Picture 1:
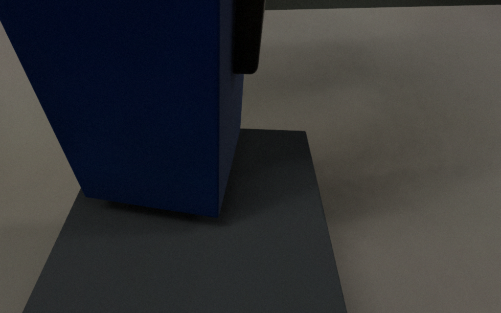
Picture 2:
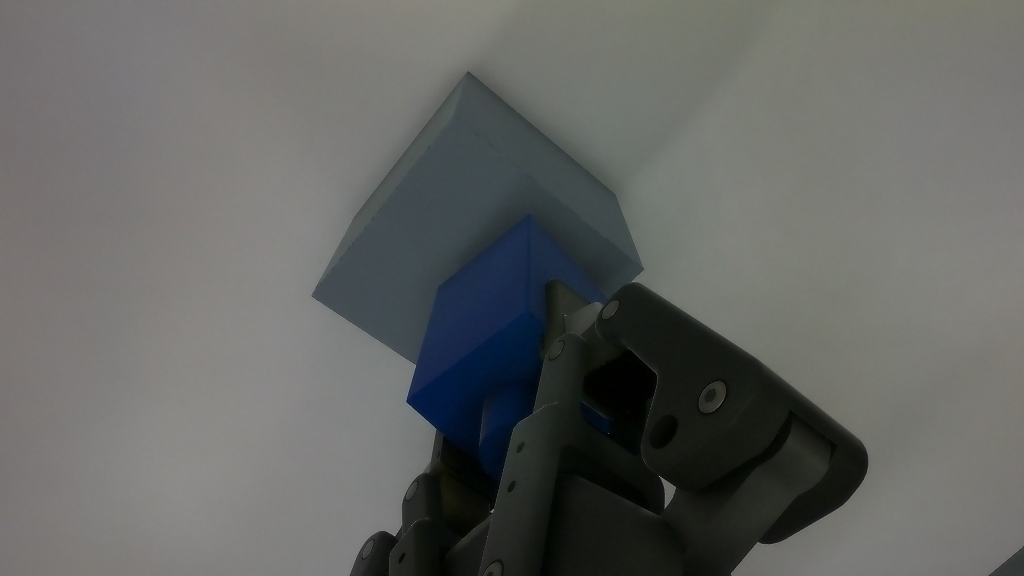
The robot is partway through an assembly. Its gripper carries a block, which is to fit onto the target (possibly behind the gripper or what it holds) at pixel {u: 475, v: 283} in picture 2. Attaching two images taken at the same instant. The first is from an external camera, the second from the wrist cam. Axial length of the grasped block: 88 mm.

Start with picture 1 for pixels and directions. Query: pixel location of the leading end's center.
(171,159)
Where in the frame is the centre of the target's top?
(201,204)
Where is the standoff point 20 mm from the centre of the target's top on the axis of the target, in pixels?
(199,165)
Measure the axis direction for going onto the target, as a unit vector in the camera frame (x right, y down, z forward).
[-0.07, 0.72, 0.69]
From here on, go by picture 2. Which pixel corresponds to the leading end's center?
(523,293)
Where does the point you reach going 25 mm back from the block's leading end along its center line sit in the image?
(521,327)
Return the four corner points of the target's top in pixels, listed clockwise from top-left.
(453,113), (645,269), (493,417), (309,296)
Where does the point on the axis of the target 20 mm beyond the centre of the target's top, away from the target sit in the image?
(473,309)
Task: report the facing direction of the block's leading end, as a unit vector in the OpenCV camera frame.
[0.03, -0.45, 0.89]
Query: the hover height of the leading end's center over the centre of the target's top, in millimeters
9
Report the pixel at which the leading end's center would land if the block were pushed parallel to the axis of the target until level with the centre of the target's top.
(522,281)
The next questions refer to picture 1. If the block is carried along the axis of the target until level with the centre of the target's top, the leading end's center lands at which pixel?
(174,176)
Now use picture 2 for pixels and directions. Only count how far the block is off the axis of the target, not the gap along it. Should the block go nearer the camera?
No
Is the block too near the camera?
Yes
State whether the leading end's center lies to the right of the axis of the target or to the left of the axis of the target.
right
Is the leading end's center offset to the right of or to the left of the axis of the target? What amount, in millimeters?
18 mm right
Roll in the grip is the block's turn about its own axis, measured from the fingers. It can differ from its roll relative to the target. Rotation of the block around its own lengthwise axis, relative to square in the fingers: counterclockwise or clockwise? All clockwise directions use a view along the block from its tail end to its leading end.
clockwise
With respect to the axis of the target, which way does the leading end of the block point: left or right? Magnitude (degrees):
1.7° right
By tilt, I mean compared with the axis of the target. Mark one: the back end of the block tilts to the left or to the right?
left
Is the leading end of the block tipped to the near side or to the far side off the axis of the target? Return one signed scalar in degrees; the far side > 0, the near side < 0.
+1.0
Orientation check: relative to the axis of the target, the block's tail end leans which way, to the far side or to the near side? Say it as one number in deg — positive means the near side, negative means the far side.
+1.0
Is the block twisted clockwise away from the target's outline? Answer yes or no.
Yes
